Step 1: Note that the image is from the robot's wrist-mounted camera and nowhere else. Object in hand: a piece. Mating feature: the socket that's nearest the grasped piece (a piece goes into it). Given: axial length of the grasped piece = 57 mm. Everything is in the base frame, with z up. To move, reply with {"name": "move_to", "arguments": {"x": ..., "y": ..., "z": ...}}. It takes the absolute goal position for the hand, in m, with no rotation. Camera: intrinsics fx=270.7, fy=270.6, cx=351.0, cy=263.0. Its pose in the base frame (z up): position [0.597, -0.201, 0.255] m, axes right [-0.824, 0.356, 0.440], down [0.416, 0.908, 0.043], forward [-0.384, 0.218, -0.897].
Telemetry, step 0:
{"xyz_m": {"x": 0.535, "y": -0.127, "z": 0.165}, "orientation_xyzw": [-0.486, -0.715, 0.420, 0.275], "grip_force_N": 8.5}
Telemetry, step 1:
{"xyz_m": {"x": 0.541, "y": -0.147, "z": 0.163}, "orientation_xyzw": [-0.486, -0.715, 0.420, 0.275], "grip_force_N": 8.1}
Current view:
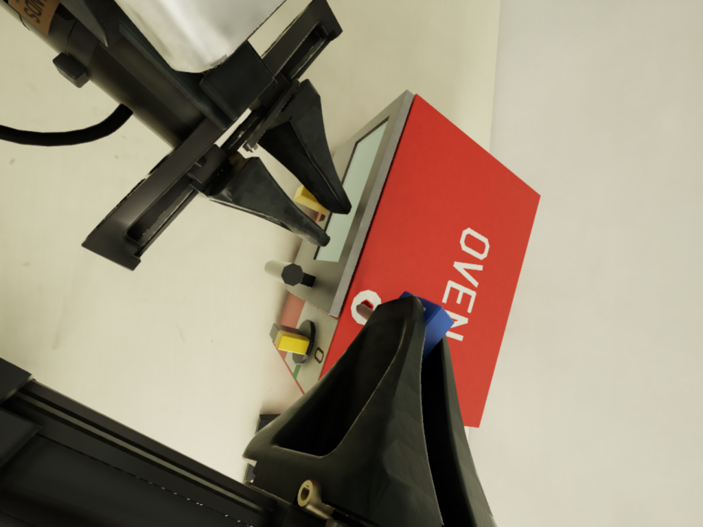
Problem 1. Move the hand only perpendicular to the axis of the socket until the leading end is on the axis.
{"name": "move_to", "arguments": {"x": 0.535, "y": -0.142, "z": 0.163}}

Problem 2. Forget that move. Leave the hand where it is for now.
{"name": "move_to", "arguments": {"x": 0.541, "y": -0.147, "z": 0.163}}

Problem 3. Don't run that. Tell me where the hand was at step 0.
{"x": 0.535, "y": -0.127, "z": 0.165}
